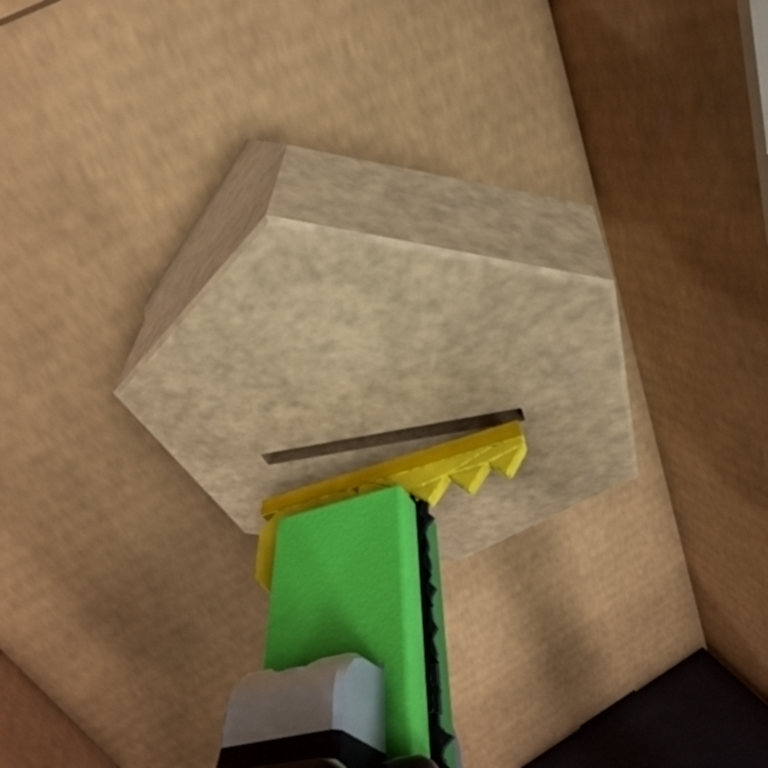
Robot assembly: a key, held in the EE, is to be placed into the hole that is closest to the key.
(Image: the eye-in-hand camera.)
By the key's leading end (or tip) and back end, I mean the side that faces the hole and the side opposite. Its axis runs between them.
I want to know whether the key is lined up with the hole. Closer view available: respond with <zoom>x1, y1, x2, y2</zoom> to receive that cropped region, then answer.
<zoom>200, 210, 620, 630</zoom>
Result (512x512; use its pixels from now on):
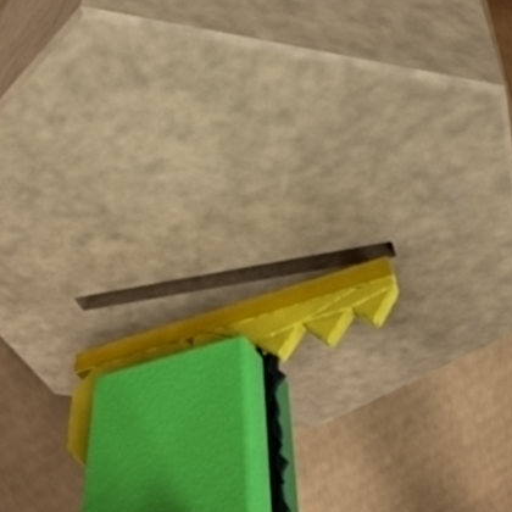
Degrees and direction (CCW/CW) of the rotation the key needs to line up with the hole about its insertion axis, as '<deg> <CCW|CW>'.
6 CW
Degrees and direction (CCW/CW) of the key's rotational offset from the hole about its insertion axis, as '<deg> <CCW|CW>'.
6 CCW
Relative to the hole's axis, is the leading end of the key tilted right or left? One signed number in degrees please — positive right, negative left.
-5
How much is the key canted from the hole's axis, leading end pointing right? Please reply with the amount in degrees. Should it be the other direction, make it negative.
-5
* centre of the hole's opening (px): (227, 278)
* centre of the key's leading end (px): (225, 312)
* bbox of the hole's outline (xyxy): [72, 240, 396, 311]
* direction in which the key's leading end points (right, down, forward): [-0.03, -0.73, 0.69]
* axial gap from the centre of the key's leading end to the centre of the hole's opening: 6.7 mm
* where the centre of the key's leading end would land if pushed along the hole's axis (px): (227, 276)
